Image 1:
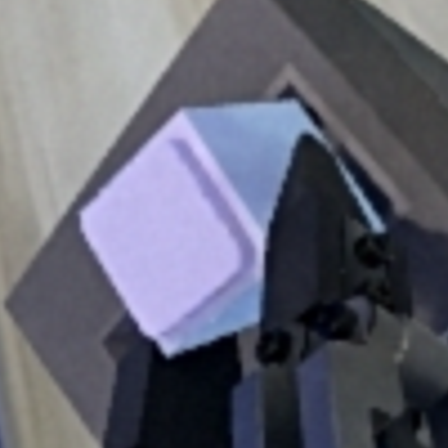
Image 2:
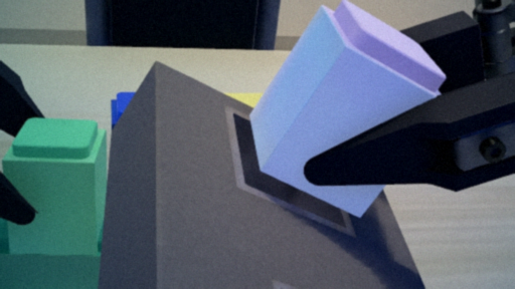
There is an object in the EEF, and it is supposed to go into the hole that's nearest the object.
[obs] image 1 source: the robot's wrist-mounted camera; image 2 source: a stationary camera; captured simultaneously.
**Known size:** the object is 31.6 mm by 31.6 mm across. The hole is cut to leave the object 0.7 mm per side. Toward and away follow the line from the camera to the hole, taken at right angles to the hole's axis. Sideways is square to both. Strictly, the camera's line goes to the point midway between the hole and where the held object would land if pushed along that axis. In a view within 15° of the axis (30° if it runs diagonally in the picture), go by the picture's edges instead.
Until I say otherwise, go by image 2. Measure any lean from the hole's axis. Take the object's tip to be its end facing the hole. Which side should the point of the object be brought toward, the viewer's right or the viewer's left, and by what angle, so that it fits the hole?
The viewer's left, 3.6°
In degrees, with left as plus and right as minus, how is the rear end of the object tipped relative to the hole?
+3.6°
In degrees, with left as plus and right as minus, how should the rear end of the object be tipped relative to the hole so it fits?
-3.6°
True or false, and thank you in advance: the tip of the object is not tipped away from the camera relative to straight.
True
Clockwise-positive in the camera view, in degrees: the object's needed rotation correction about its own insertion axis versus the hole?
-5.1°
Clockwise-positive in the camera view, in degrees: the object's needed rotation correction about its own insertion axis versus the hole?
-5.1°
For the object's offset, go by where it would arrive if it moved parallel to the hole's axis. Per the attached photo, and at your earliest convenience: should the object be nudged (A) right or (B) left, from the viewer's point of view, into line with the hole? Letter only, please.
B
